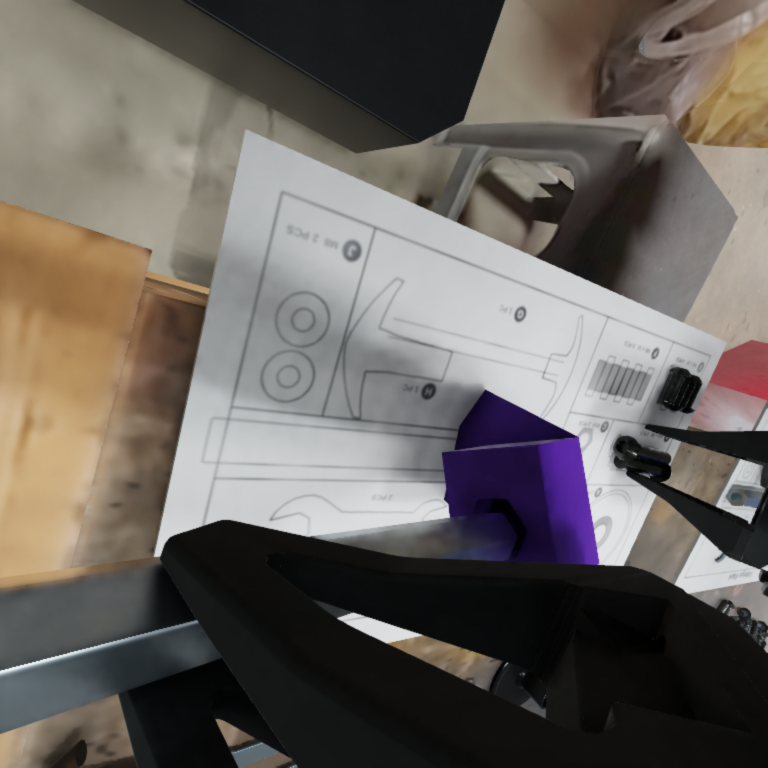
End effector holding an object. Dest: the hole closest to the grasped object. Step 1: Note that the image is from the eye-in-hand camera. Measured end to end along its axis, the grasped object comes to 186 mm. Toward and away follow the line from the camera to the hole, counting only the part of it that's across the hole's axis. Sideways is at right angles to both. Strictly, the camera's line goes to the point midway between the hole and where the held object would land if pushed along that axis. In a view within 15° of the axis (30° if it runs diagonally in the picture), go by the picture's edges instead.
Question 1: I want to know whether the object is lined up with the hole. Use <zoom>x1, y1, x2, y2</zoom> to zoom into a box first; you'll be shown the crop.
<zoom>360, 450, 610, 700</zoom>
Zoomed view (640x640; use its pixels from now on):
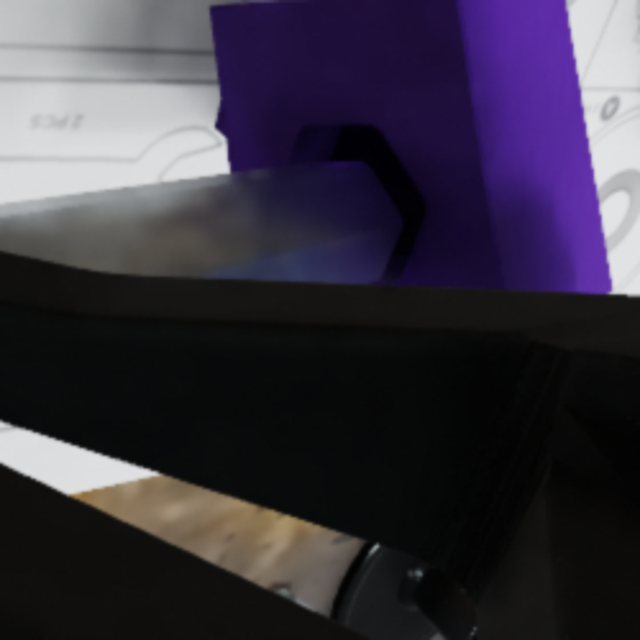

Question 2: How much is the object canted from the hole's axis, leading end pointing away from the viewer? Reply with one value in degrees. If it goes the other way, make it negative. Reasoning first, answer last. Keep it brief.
If it were straight, the object would be seen about 33° from end-on
It's seen about 26° from end-on
Its back end leans 33 - 26 = 7° toward the viewer, so its leading end points away from the viewer
So: 7

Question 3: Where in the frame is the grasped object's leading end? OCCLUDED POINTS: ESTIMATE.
[343, 220]

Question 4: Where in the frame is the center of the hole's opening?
[348, 201]

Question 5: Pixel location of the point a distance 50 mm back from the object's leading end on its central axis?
[151, 264]

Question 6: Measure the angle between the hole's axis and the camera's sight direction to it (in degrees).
33°

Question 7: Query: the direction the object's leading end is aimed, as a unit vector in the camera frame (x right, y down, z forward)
[0.61, 0.16, 0.78]

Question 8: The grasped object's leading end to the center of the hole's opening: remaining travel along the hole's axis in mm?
3.0 mm

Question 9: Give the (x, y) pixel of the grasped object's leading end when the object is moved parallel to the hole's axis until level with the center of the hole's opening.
[353, 215]

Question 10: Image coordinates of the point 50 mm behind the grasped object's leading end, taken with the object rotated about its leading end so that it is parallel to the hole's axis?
[120, 320]
